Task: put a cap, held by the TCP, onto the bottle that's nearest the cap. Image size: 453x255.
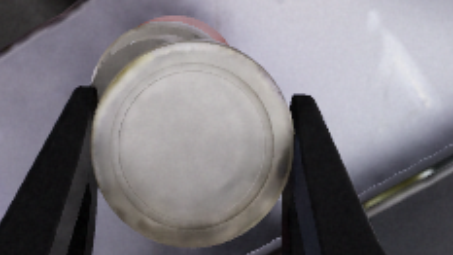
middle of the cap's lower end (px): [192, 135]
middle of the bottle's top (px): [155, 110]
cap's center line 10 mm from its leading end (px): [191, 146]
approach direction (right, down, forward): [0.12, -0.17, 0.98]
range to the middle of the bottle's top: 13.7 cm
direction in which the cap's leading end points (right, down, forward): [0.06, -0.10, 0.99]
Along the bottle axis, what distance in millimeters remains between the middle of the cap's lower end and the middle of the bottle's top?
Can't tell exactly from nearly end-on: probably 0 to 8 mm. A look from the side would help.
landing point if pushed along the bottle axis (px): [194, 129]
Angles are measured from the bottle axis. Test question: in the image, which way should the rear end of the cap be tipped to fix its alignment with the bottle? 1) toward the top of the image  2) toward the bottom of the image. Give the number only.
2
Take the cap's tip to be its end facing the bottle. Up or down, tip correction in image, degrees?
Up 4°
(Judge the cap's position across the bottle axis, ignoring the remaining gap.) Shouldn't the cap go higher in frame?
Yes
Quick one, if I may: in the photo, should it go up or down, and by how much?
Up, 3.2 mm
